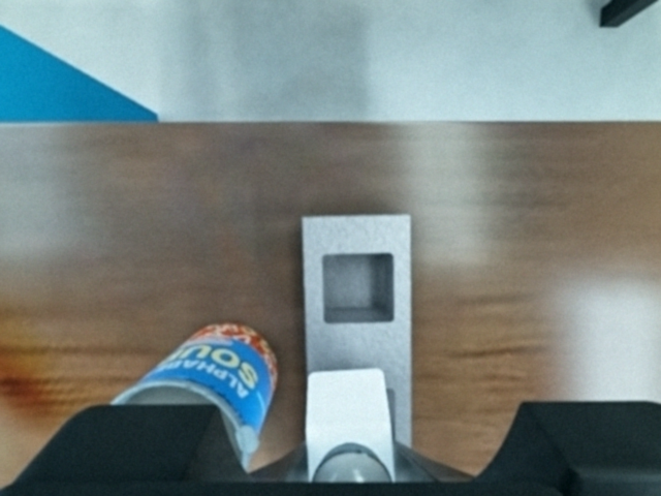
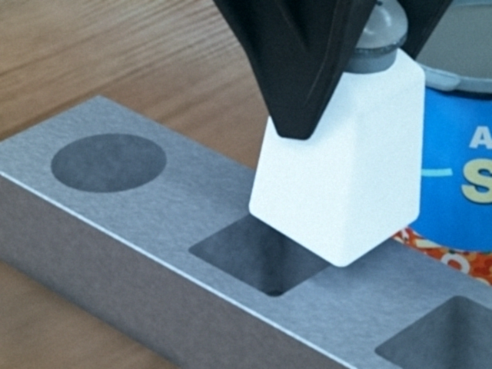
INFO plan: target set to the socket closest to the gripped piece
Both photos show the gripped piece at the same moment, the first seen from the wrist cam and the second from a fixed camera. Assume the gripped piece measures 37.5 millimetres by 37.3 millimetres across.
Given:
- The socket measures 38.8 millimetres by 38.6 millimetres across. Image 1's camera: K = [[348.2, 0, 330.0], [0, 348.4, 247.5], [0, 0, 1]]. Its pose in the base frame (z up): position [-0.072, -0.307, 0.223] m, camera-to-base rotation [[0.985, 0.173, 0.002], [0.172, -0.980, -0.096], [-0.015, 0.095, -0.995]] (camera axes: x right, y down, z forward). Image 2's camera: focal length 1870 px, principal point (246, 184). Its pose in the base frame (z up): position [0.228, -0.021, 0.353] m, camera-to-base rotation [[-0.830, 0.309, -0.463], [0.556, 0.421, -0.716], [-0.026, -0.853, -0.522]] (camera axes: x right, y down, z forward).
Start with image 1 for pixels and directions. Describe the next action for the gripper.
Swing the gripped piece's rear end 8° to the far side, pivoting on its leading end. Turn it 3° clockwise, as seen from its rear end. Move the gripped piece 6 mm right and 19 mm to the far side. Then push it straight in.
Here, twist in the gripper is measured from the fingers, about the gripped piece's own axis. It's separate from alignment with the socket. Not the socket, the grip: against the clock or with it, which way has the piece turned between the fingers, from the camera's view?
against
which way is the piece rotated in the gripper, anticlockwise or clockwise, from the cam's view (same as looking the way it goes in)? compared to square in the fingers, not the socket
anticlockwise
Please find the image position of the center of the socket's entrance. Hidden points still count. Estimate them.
(360, 421)
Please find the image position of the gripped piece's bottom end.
(347, 406)
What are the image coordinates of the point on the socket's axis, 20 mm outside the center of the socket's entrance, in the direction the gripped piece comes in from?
(363, 445)
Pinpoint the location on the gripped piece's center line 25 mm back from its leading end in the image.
(349, 430)
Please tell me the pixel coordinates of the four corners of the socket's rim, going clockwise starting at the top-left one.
(325, 389), (395, 388), (395, 453), (327, 454)
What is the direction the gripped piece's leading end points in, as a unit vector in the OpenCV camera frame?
[0.03, 0.04, 1.00]
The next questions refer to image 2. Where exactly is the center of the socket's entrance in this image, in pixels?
(273, 248)
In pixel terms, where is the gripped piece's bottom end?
(333, 215)
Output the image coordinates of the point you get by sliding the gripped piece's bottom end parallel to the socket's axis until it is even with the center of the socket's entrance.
(333, 260)
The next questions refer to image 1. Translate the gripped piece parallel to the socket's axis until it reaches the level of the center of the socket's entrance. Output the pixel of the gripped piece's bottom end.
(346, 391)
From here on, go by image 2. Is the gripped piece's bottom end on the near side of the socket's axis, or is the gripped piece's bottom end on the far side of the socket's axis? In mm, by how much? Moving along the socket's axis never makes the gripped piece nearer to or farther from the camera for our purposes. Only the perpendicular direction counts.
7 mm to the near side
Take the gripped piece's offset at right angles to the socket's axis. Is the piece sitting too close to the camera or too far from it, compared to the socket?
Too close
